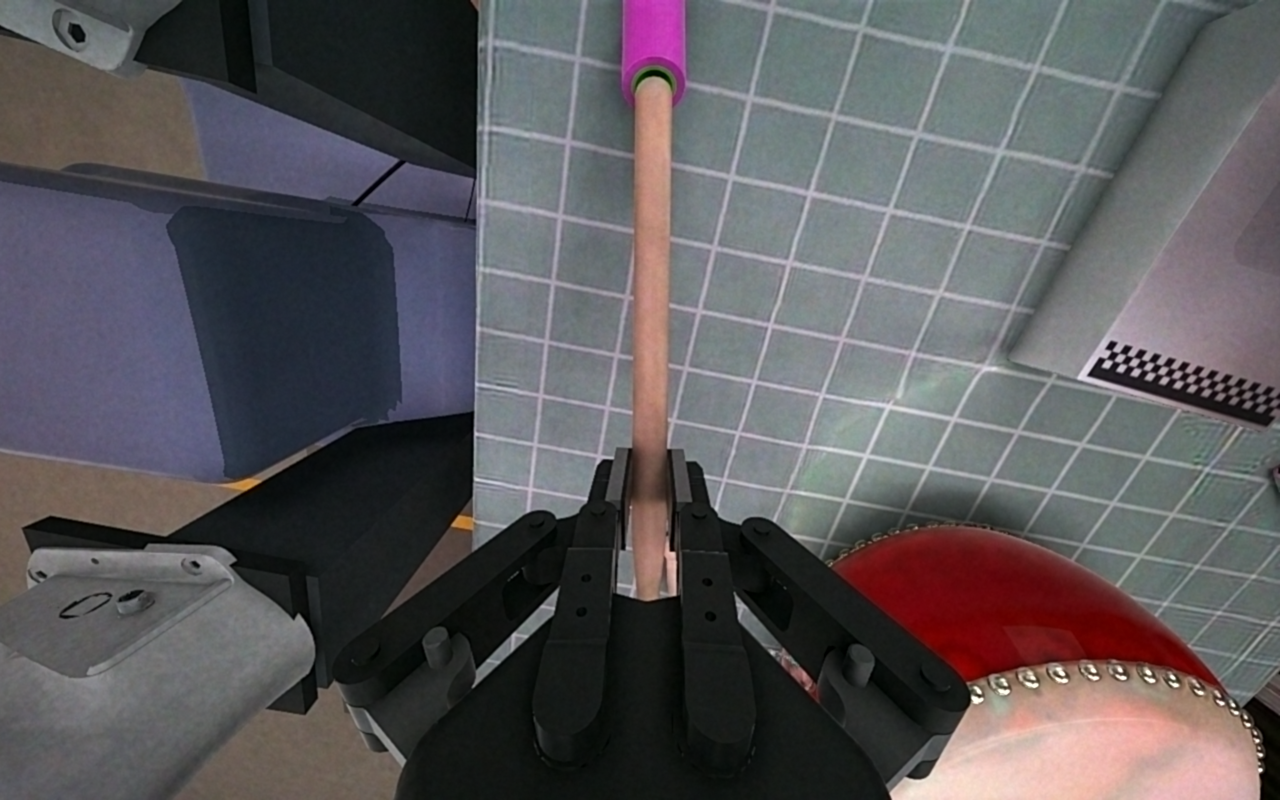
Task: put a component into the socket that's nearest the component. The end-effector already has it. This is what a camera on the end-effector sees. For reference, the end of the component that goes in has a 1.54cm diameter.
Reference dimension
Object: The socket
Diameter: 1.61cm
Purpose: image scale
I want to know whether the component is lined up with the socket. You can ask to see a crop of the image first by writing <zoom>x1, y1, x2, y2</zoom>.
<zoom>530, 20, 760, 250</zoom>
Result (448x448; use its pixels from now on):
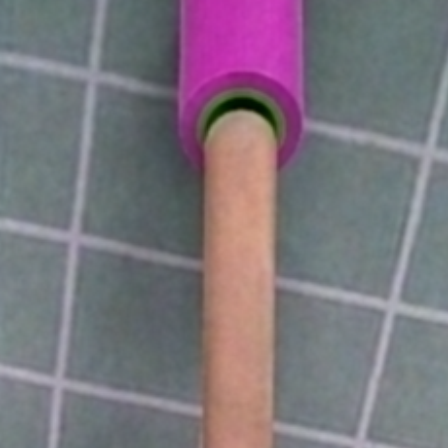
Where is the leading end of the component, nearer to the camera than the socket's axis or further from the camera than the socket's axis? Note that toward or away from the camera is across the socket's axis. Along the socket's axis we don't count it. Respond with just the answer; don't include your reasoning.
nearer
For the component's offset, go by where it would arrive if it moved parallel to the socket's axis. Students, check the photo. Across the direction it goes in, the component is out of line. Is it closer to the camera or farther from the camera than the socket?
Closer
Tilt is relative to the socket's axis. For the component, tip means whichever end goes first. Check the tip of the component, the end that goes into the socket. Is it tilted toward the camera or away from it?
Toward the camera
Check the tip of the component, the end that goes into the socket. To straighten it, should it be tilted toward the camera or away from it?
Away from it
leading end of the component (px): (240, 128)
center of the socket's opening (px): (241, 131)
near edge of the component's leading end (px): (240, 103)
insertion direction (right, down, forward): [0.01, -0.99, 0.14]
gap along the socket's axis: 7.1 mm
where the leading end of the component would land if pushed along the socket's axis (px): (240, 99)
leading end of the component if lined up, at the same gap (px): (241, 159)
